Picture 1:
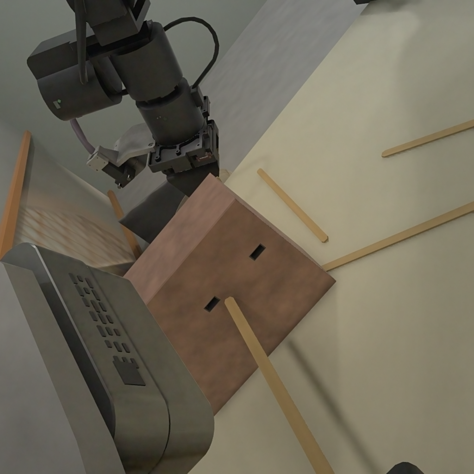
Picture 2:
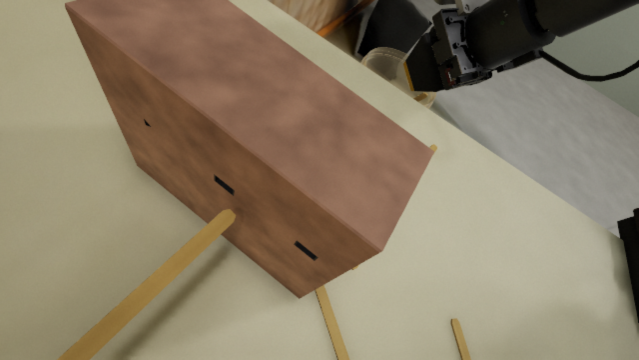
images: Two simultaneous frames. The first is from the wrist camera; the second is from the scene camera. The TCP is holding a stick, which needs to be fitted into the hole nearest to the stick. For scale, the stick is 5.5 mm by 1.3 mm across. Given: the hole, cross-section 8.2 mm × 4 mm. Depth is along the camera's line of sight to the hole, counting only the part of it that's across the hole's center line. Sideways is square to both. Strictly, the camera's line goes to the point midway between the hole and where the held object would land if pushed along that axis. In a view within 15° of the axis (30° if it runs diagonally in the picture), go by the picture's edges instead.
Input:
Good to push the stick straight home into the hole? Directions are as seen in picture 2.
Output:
No. Roll the stick 20 degrees counterclockwise, as seen from its back end. Move the stick 9 mm up in the image. Then push it straight in.
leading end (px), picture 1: [228, 298]
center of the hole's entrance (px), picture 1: [212, 304]
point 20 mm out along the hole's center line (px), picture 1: [222, 324]
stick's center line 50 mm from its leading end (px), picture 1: [262, 360]
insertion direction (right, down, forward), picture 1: [-0.32, -0.40, 0.86]
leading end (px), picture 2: [232, 212]
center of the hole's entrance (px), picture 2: [224, 185]
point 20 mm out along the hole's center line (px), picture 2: [178, 224]
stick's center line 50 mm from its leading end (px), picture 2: [90, 343]
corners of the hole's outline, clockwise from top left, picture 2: [215, 175], [232, 189], [232, 194], [215, 181]
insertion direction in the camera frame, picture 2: [0.54, -0.62, 0.57]
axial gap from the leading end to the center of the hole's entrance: 5 mm
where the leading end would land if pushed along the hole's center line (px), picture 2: [242, 202]
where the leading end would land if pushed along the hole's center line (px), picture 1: [225, 293]
